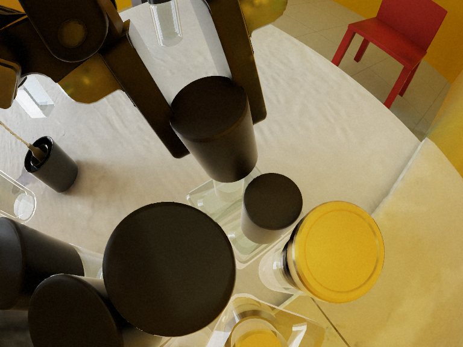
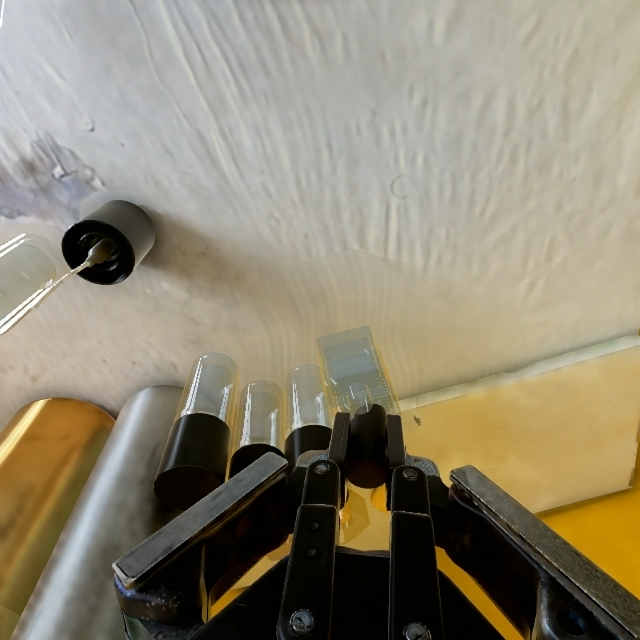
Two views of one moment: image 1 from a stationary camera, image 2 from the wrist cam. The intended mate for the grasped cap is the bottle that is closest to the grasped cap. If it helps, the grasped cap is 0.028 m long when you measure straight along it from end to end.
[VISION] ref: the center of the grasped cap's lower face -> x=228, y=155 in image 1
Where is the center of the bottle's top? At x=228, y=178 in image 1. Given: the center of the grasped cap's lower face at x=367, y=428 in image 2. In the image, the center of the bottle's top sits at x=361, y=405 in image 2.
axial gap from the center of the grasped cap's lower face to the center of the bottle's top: 17.1 mm
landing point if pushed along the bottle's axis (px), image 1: x=229, y=177
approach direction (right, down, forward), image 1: [0.00, 0.45, 0.89]
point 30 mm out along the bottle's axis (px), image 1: x=227, y=132
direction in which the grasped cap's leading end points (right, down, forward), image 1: [0.18, 0.37, 0.91]
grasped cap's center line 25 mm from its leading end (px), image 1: x=208, y=109
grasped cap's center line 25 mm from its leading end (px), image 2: x=366, y=470
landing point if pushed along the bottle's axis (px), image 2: x=361, y=405
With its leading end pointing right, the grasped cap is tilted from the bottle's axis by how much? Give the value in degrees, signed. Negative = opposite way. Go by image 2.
11
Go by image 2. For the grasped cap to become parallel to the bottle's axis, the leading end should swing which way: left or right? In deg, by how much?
left, 11 degrees
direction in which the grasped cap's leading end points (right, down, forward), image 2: [0.12, -0.51, 0.85]
